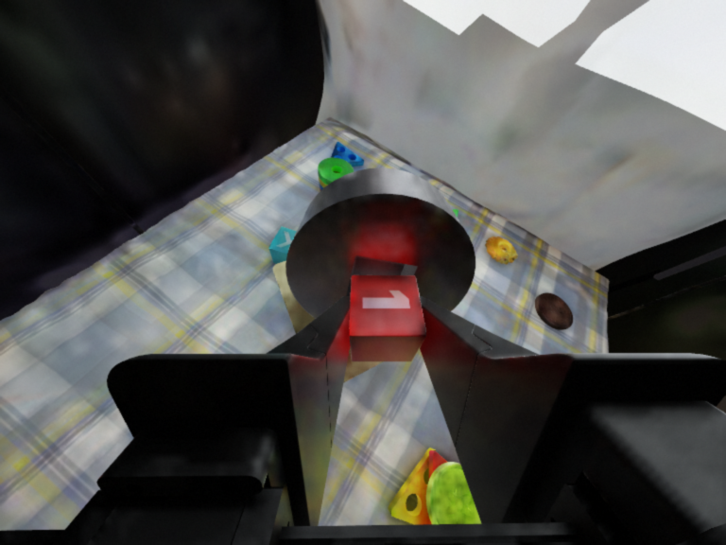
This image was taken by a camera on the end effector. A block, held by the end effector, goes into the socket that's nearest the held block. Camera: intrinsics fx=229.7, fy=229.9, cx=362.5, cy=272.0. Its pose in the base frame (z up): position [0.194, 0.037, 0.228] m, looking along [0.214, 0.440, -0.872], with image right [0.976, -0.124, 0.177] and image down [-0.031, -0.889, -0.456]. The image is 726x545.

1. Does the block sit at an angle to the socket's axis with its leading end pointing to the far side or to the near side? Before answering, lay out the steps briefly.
If it were straight, the block would be seen about 46° from end-on
It's seen about 56° from end-on
Its back end leans 56 - 46 = 10° to the far side, so its leading end points to the near side
Answer: Near side
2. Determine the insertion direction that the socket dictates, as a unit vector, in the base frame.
[0.20, 0.91, -0.36]
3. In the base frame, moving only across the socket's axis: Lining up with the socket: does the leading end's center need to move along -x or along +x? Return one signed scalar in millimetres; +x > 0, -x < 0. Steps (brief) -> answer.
Move right ≈ -0.8 mm, along [0.96, -0.11, 0.26]
Move to the far side ≈ -2.7 mm, along [0.20, -0.40, -0.89]
x: -0.8 × 0.96 + -2.7 × 0.2 = -1.3 mm
Answer: -1.3
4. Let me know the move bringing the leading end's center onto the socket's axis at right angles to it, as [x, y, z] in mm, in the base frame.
[-1.3, 1.2, 2.2]
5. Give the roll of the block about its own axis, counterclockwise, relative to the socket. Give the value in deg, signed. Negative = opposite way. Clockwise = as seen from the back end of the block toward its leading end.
11
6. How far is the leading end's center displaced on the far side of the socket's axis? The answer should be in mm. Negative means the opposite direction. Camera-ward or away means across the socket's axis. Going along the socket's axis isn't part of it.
2.7
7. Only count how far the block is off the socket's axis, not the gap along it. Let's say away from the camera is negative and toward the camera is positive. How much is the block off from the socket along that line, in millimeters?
-2.7 mm
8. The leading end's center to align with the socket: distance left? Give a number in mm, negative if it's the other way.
0.8
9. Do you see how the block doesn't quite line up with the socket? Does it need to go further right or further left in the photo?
It needs to go further left.
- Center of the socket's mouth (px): [379, 284]
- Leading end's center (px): [381, 293]
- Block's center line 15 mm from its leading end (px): [382, 320]
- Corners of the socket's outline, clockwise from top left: [355, 255], [418, 266], [398, 308], [345, 300]
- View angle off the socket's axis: 44 deg
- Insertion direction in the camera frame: [0.02, -0.65, 0.76]
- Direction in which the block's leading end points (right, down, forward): [-0.01, -0.78, 0.63]
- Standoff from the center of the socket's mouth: 3.5 mm
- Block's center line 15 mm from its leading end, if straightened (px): [382, 316]
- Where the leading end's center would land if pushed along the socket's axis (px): [380, 288]
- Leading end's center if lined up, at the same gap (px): [379, 289]
